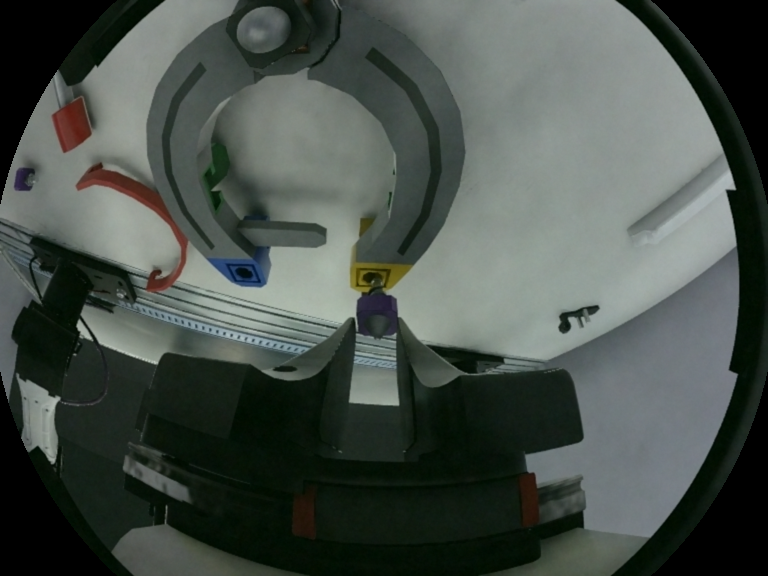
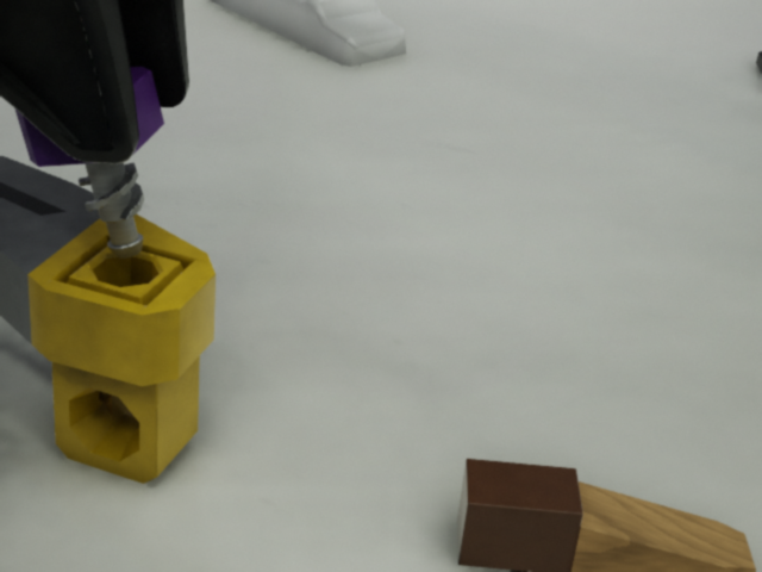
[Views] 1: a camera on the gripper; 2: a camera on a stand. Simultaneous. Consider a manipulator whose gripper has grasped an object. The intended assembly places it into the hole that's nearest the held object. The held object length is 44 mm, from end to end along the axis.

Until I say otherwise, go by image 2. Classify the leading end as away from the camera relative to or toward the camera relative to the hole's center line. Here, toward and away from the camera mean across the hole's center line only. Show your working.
Image 2: leading end at (128, 253), hole at (126, 268)
Image 1: leading end at (376, 280), hole at (372, 278)
Let g be the gap along the axis, d the offset away from image 2's camera, and s the offset to the right in image 2
s ≈ 0.6 mm
In image 2 it looks 2.9 mm out along the axis: 0.87 g + 0.5 d = 2.9
In image 1 it looks 2.7 mm across the axis (right is positive): 0.91 d + 0.42 s = 2.7
Solving: g = 1.8 mm, d = 2.7 mm
Answer: away
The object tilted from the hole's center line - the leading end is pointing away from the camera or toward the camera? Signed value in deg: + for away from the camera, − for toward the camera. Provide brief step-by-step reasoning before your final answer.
If it were straight, the object would be seen about 61° from end-on
It's seen about 67° from end-on
Its rear end leans 67 - 61 = 6° away from the camera, so its leading end points toward the camera
Answer: -6
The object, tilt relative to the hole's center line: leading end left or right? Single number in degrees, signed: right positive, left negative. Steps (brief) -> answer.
Leading end at (128, 253)
10 mm back along its center line: (116, 207)
If it were straight, that would be at (128, 208)
The difference has a component of 12.2 px left
At about 5.31 px/mm, that's 12.2 / 5.31 = 2.3 mm
Its rear end leans asin(2.3 / 10) = 13° that way, so its leading end points right
Answer: 13
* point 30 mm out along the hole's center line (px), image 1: (372, 323)
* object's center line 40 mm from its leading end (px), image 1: (377, 333)
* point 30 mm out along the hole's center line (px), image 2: (124, 126)
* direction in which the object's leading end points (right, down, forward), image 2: [0.15, 0.88, 0.45]
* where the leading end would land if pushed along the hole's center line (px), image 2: (128, 261)
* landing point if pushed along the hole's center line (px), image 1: (376, 278)
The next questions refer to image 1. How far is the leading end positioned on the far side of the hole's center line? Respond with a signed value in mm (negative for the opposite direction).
-0.6
